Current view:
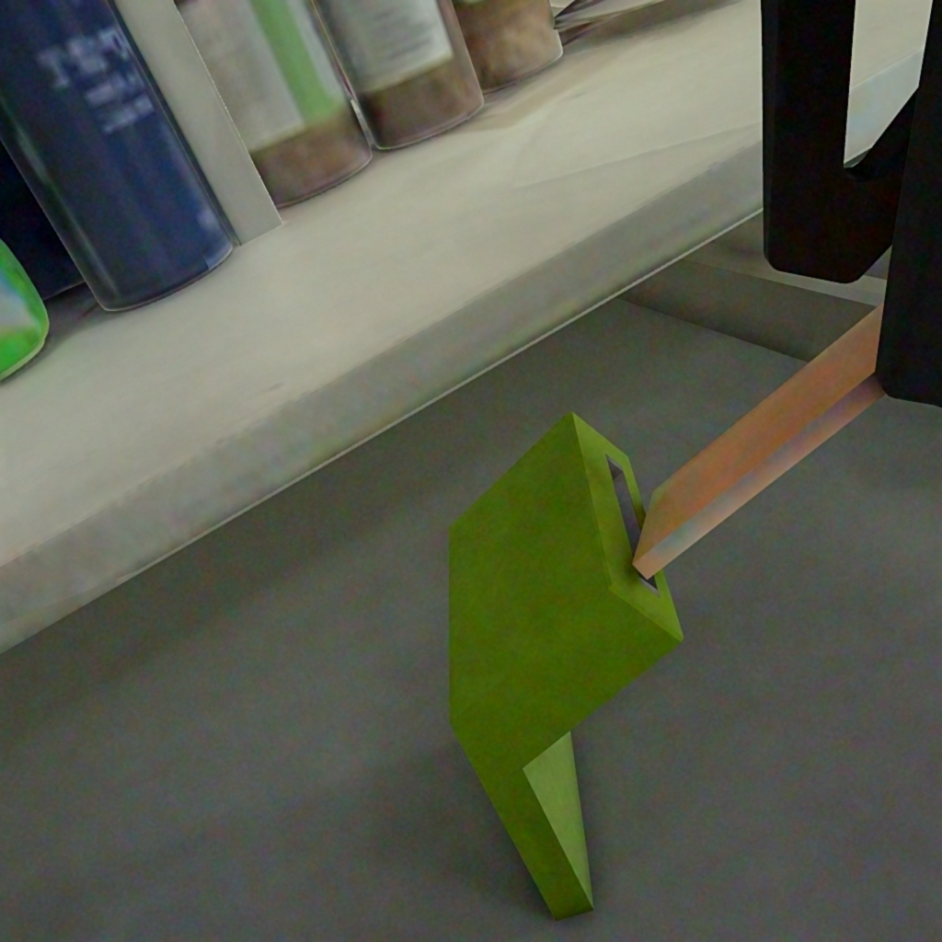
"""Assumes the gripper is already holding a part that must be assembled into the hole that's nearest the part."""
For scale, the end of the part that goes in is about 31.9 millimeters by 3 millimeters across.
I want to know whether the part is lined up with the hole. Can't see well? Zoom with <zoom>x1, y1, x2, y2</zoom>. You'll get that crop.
<zoom>430, 250, 930, 750</zoom>
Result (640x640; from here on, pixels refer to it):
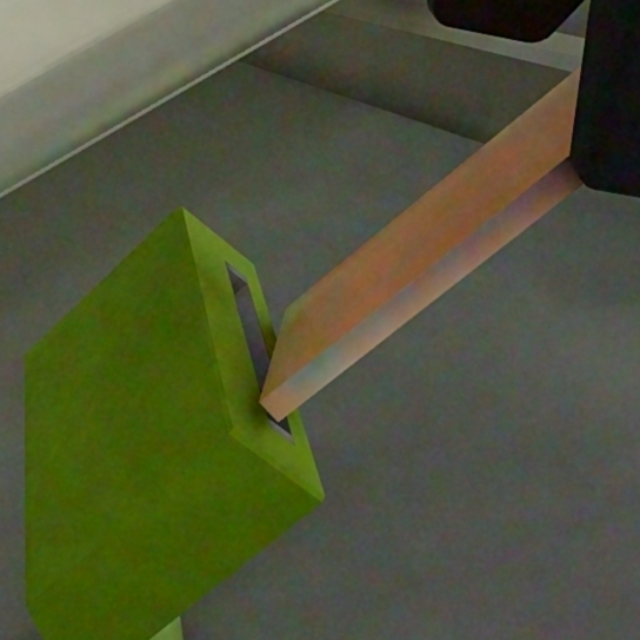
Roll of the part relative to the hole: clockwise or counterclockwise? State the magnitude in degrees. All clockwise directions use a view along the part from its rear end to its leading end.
clockwise, 21 degrees
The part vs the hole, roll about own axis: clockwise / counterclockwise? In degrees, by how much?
clockwise, 21 degrees
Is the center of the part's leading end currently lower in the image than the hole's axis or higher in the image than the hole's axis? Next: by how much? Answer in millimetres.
lower, 3 mm
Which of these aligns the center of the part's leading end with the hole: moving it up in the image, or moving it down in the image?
up
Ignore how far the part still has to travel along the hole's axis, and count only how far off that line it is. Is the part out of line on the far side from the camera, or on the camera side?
On the camera side, 4 mm.
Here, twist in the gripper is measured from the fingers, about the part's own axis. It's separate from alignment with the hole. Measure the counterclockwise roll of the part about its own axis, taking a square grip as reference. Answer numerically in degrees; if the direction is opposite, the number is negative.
-28
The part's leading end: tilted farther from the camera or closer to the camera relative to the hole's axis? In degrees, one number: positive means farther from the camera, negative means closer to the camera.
0
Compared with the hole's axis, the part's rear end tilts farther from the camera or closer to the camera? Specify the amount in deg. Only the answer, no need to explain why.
0 degrees
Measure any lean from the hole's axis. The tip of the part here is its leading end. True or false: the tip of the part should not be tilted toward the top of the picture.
True
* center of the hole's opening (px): [256, 344]
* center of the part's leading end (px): [281, 361]
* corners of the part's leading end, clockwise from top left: [283, 310], [299, 327], [278, 422], [258, 402]
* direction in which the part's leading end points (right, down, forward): [-0.68, 0.62, 0.38]
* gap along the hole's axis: 2 mm
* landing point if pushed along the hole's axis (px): [268, 372]
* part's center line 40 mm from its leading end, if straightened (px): [554, 124]
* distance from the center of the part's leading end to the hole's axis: 5 mm
